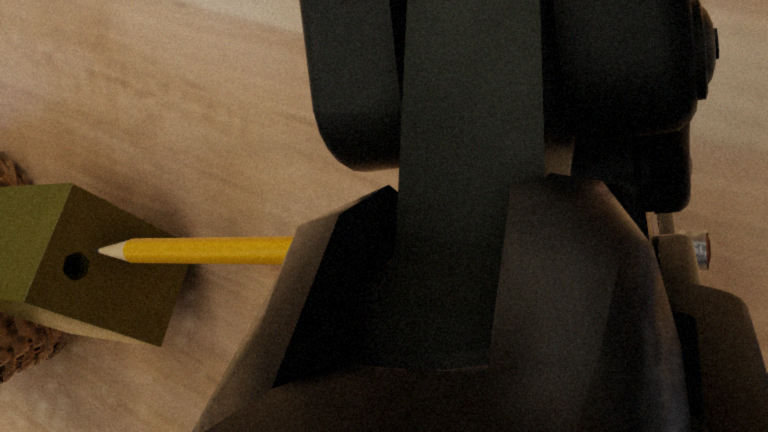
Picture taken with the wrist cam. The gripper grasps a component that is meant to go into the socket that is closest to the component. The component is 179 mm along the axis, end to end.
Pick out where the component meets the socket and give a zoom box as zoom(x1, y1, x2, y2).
zoom(50, 180, 170, 300)
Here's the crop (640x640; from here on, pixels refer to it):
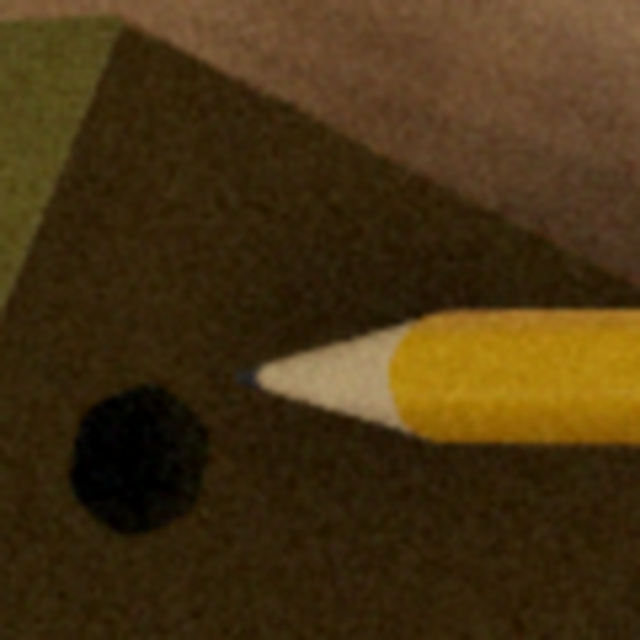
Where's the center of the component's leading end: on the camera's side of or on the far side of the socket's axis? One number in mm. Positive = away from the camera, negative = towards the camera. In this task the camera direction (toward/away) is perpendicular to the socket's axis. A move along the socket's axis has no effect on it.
1.8
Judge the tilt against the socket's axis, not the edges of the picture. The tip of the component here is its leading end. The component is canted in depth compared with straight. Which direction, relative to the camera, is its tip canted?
Toward the camera
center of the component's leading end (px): [236, 377]
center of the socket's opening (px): [140, 460]
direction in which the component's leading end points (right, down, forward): [-0.87, 0.03, 0.49]
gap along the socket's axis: 6.2 mm
